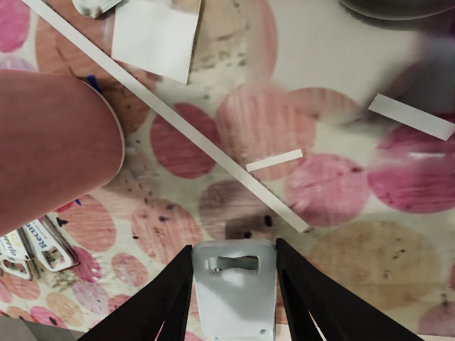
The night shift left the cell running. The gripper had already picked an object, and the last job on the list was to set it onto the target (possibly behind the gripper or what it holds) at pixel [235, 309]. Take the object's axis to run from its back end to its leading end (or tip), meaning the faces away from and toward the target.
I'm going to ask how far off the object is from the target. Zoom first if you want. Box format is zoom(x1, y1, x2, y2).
zoom(110, 71, 380, 341)
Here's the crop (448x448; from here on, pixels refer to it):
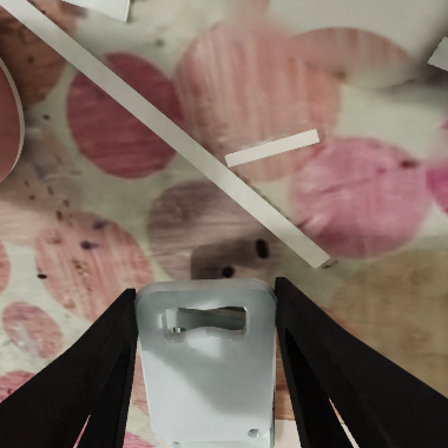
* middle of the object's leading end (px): x=208, y=362
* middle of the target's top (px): x=208, y=395

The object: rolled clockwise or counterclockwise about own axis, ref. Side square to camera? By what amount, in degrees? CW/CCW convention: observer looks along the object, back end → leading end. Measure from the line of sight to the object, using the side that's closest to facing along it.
counterclockwise, 0.6°

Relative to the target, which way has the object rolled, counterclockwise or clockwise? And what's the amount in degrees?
clockwise, 1.7°

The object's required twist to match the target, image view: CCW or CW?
CCW
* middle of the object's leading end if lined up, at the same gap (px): x=203, y=418
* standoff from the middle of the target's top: 9 mm
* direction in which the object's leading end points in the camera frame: [0.01, -0.37, 0.93]
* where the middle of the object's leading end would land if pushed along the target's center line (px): x=213, y=341

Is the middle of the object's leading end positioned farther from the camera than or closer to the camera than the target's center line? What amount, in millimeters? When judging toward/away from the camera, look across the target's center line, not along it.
closer, 30 mm

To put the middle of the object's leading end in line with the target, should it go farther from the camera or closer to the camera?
farther
